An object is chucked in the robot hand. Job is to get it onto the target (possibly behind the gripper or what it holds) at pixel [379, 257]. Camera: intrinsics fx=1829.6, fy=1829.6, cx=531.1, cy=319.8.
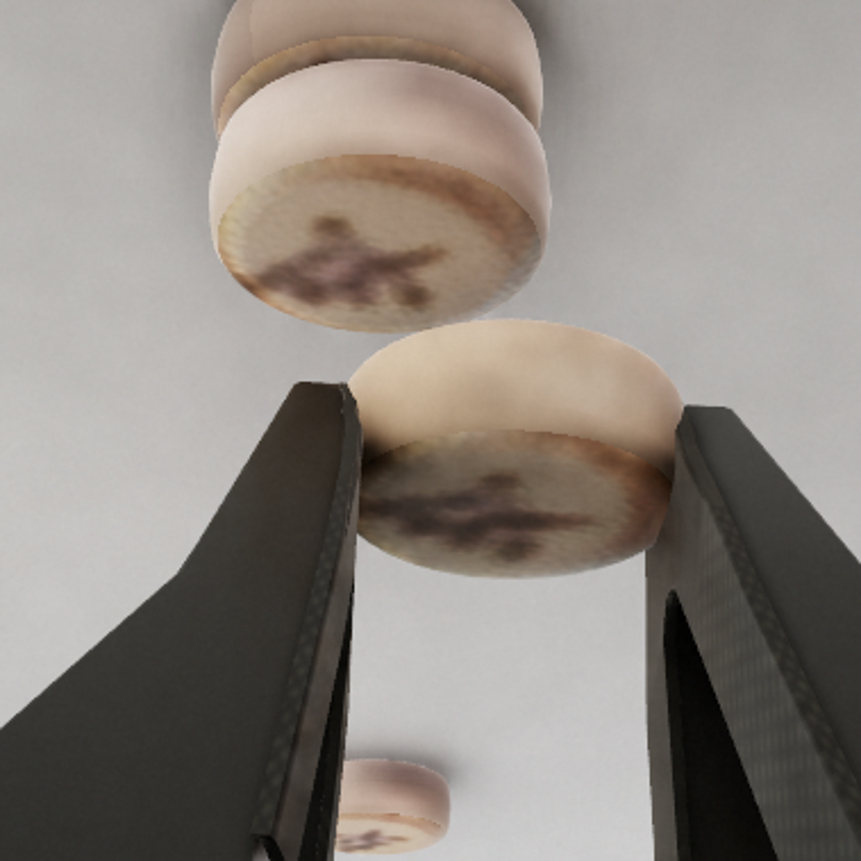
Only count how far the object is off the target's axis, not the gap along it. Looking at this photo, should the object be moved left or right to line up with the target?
It should be moved left.
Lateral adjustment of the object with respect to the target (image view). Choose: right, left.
Left
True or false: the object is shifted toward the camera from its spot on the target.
False
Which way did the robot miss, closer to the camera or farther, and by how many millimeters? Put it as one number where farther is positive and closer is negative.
+3.4 mm
